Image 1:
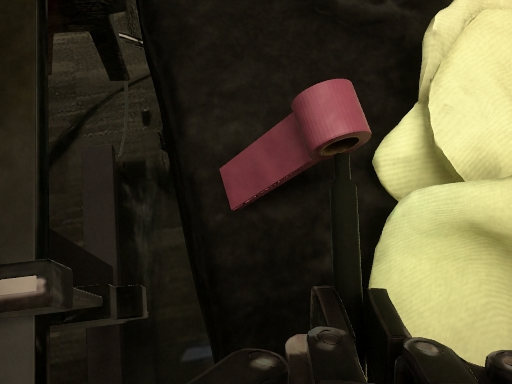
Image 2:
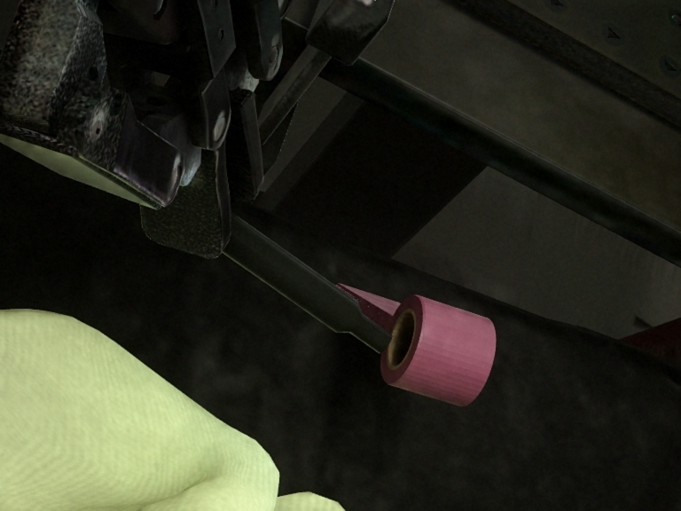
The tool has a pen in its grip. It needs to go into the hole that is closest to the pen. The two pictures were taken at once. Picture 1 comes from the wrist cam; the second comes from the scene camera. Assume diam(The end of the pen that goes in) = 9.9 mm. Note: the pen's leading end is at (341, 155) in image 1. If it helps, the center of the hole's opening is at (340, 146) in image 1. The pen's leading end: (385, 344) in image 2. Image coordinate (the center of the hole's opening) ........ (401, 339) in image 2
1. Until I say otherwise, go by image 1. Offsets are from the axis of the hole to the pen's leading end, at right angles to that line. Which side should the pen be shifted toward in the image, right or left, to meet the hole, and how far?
Right, 1 mm
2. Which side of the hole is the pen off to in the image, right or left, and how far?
Left, 1 mm
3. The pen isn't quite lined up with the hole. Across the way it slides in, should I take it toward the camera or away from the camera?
toward
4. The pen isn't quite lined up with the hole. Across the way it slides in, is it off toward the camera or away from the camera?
away
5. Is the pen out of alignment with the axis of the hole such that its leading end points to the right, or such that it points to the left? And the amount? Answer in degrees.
Right, 16 degrees
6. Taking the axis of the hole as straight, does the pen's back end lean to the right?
No
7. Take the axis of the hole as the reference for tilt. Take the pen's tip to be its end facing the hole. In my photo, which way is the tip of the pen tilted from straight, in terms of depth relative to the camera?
Away from the camera
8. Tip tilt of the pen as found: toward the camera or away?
As found, the tip is tilted 9° away from the camera.
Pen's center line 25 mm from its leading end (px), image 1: (344, 218)
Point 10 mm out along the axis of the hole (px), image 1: (349, 170)
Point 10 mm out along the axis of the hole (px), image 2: (367, 328)
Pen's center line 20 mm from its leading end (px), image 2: (325, 301)
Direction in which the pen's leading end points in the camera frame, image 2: [0.80, 0.57, 0.19]
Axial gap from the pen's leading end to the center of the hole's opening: 3 mm
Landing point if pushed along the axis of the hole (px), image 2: (394, 346)
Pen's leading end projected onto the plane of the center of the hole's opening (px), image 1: (339, 149)
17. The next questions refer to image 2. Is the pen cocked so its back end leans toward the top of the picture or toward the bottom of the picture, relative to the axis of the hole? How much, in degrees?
Up, 17 degrees
